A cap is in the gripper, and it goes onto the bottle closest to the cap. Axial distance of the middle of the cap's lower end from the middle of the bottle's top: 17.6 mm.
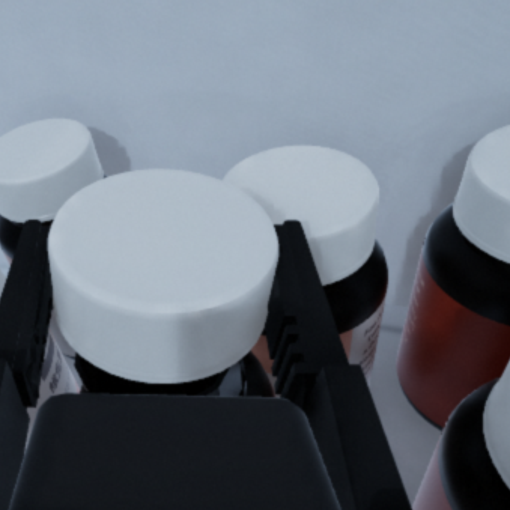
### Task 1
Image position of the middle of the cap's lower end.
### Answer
[159, 294]

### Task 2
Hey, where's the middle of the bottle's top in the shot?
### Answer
[154, 341]

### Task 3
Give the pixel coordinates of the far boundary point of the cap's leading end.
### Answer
[140, 229]

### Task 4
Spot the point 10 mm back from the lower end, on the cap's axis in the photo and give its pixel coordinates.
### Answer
[160, 262]

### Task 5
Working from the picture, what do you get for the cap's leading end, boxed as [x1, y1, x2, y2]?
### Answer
[53, 228, 266, 383]

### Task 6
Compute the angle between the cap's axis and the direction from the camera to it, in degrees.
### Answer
44°

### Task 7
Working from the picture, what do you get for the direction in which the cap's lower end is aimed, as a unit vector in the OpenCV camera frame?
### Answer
[0.02, 0.74, 0.67]

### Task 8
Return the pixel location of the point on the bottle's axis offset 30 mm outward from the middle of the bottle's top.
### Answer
[129, 256]

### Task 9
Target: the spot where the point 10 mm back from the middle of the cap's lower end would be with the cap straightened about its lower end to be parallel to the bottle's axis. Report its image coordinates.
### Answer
[151, 263]

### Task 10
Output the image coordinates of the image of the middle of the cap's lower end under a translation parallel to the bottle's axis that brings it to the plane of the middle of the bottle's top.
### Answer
[171, 341]

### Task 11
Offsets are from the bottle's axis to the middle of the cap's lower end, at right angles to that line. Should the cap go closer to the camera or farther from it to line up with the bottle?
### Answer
Farther

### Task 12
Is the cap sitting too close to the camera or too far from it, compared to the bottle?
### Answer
Too close
